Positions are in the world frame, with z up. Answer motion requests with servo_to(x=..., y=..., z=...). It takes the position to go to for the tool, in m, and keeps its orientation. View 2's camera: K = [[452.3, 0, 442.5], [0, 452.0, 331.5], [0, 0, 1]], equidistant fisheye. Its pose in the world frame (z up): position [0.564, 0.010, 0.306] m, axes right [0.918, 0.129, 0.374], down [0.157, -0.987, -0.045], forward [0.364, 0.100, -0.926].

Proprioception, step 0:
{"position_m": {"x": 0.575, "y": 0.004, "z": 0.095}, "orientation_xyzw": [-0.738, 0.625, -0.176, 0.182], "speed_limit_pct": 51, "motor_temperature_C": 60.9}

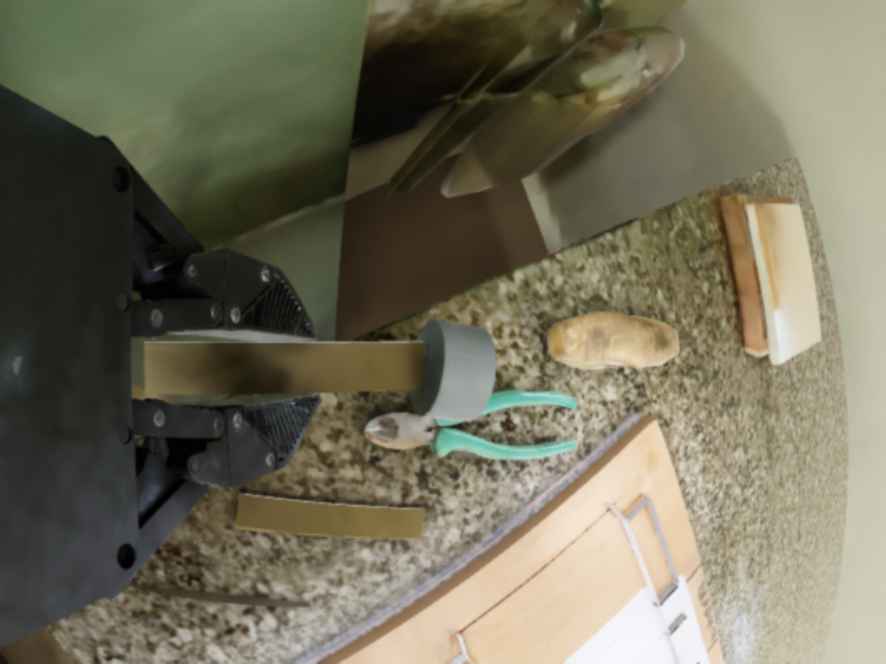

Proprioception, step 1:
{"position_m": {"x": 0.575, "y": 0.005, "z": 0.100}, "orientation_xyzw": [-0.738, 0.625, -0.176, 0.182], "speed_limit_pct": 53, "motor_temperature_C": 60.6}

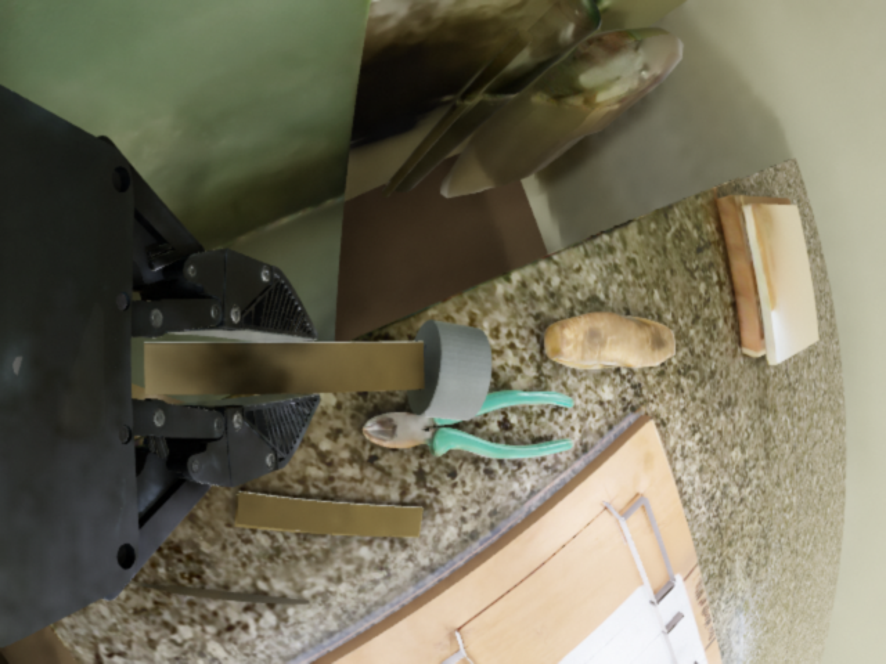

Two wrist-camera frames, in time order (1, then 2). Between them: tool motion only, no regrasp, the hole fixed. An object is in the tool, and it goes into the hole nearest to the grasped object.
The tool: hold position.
servo_to(x=0.575, y=0.005, z=0.100)
